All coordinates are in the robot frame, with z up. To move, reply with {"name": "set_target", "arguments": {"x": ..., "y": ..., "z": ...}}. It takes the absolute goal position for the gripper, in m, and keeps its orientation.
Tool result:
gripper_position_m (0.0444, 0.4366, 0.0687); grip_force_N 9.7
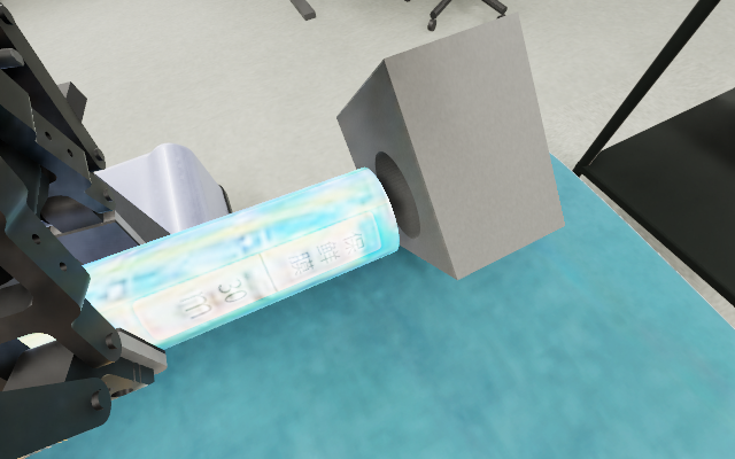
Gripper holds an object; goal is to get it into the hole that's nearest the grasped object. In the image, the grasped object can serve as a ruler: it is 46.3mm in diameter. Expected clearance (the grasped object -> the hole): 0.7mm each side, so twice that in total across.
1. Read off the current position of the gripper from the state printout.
(0.0444, 0.4366, 0.0687)
